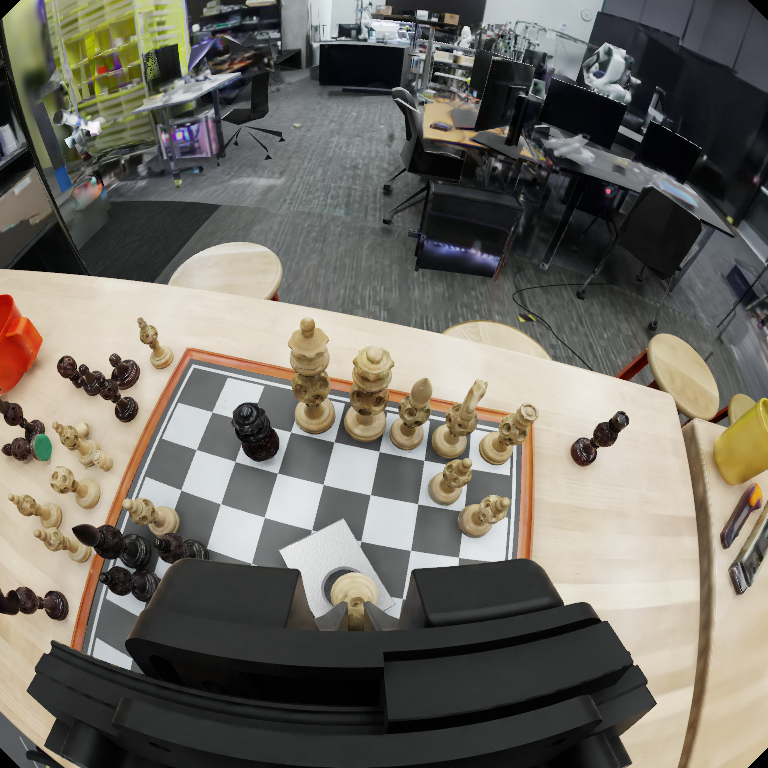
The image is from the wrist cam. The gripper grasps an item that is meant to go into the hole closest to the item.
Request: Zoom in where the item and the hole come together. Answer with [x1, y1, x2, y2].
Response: [290, 530, 410, 650]
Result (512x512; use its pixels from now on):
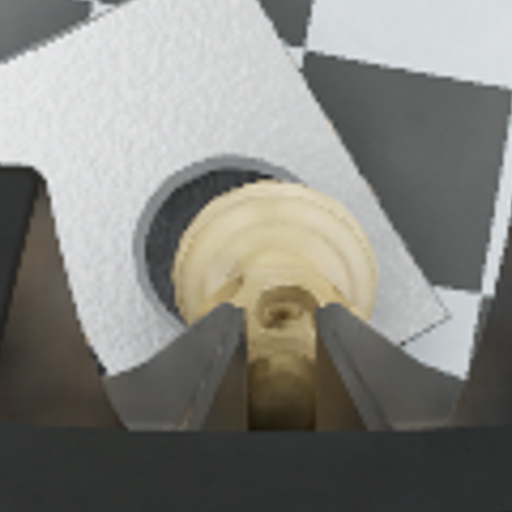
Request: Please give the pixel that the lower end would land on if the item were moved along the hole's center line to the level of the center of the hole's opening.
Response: (273, 277)
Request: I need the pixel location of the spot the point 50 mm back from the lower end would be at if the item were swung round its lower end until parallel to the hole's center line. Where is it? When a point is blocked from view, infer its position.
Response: (282, 277)
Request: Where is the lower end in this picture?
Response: (275, 277)
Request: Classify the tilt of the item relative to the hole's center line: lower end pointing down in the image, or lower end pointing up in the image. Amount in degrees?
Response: up, 12°
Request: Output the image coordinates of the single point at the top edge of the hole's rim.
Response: (235, 154)
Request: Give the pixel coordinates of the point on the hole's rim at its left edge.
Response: (130, 247)
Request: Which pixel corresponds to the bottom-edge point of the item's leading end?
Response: (273, 372)
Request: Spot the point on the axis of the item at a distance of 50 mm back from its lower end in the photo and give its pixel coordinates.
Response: (279, 368)
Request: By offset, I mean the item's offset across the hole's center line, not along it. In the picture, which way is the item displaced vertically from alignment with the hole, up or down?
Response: Down
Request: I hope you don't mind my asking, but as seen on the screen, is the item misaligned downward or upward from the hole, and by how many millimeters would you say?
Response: Downward, 3.7 mm
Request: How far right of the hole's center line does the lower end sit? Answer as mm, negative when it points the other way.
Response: +6.0
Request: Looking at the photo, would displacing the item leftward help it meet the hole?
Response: Yes
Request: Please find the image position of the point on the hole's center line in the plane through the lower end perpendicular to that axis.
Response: (232, 250)
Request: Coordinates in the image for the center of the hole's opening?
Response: (233, 252)
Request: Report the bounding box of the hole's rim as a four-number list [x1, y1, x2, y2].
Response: [132, 155, 334, 350]
